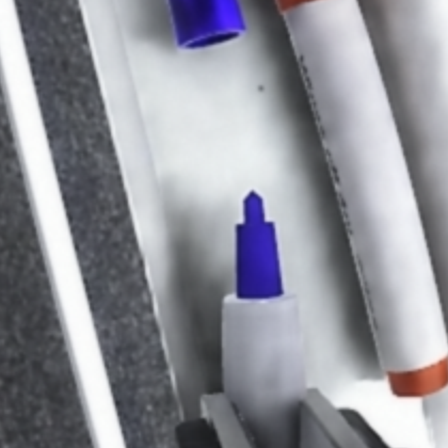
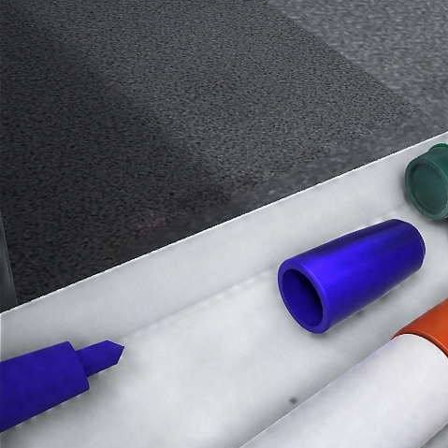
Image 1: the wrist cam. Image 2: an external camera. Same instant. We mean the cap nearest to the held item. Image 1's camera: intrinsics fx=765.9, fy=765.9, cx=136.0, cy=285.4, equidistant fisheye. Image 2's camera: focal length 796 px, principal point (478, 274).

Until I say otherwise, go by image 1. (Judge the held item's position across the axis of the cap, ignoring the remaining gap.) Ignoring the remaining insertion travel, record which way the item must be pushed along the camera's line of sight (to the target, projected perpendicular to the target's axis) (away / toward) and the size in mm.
Away, 7.1 mm
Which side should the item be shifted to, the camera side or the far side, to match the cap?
The far side, 7.1 mm.
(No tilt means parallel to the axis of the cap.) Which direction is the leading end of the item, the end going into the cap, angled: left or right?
right
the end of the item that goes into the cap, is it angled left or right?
right
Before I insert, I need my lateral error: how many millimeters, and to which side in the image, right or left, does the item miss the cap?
0.6 mm, right
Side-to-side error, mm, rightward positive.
0.6 mm
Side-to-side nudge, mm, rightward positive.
-0.6 mm
